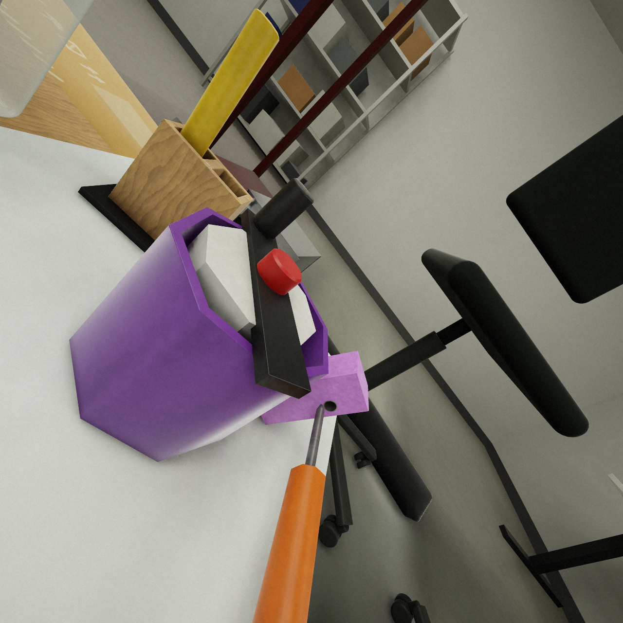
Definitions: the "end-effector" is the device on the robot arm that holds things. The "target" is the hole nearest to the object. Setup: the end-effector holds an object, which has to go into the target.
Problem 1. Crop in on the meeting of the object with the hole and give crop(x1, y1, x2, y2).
crop(290, 370, 390, 470)
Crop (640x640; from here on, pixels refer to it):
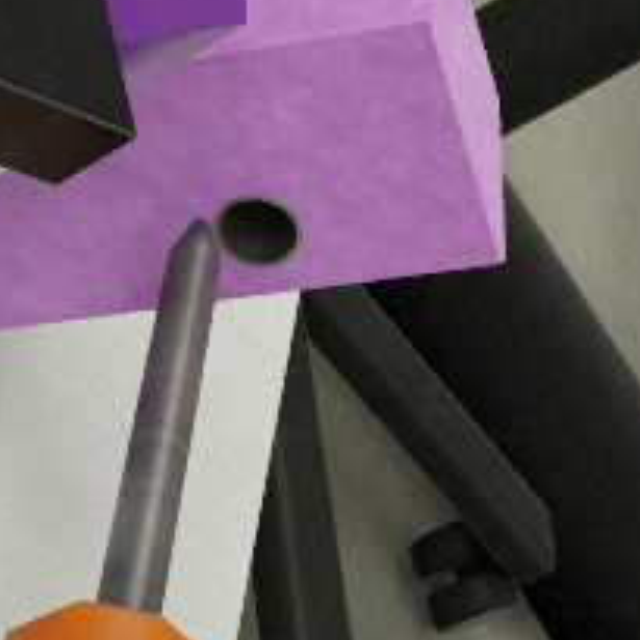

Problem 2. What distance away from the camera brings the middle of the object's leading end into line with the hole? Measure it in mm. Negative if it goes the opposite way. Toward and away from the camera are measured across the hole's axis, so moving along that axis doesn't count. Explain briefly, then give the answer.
Leading end at x=201, y=223, hole at x=257, y=231
Gap along the axis ≈ 2.5 mm
Pushed straight in, it lands at x=205, y=206
Its miss has a component of 14.4 px closer to the camera
Scale that way ≈ 8.38 px/mm
Offset = 14.4 / 8.38 = 1.7 mm
Answer: 1.7

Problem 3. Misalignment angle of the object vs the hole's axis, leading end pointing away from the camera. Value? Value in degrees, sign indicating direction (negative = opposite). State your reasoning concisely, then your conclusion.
If it were straight, the object would be seen about 40° from end-on
It's seen about 44° from end-on
Its rear end leans 44 - 40 = 4° farther from the camera, so its leading end points closer to the camera
Answer: -4

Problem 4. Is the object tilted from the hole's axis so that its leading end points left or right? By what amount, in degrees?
0°
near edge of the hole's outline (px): x=263, y=200
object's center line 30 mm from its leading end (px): x=150, y=494
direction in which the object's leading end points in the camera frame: [0.17, -0.42, 0.89]
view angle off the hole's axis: 40°
